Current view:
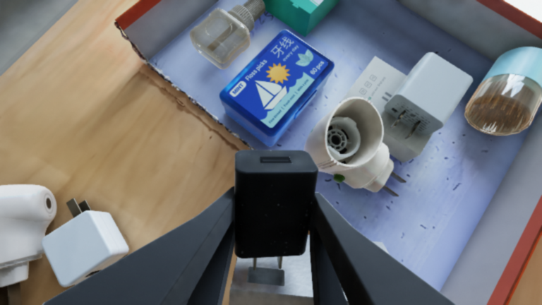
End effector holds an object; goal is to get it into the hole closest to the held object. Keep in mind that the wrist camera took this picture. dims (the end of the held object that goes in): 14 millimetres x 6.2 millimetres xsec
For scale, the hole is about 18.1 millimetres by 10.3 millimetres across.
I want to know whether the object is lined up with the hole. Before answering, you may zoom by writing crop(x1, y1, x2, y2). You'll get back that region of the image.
crop(200, 120, 370, 290)
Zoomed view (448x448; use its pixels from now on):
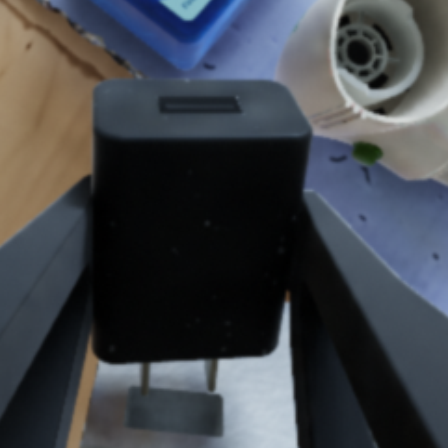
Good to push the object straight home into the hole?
No. Swing the object's rear end 7° away from the camera, pivoting on its leading end. Roll it 9° clockwise, as seen from its rear end. Move the object 4.8 mm toward the camera. Then push it straight in.
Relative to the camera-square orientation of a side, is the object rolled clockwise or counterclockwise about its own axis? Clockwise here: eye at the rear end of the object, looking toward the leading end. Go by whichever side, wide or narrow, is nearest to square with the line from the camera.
counterclockwise
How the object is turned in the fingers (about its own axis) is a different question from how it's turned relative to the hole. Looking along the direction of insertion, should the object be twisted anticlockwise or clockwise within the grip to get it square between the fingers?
clockwise
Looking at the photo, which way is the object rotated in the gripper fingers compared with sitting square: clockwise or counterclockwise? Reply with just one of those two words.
counterclockwise
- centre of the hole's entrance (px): [174, 410]
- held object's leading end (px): [176, 382]
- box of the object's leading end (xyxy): [139, 367, 215, 397]
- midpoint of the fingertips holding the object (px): [199, 210]
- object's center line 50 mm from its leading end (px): [195, 157]
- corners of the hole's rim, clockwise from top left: [129, 385], [222, 394], [224, 437], [122, 427]
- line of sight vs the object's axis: 41°
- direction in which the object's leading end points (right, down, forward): [-0.07, 0.90, 0.42]
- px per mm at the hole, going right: 5.4
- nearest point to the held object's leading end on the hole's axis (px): [175, 400]
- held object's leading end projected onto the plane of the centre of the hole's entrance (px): [175, 391]
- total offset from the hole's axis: 4.8 mm
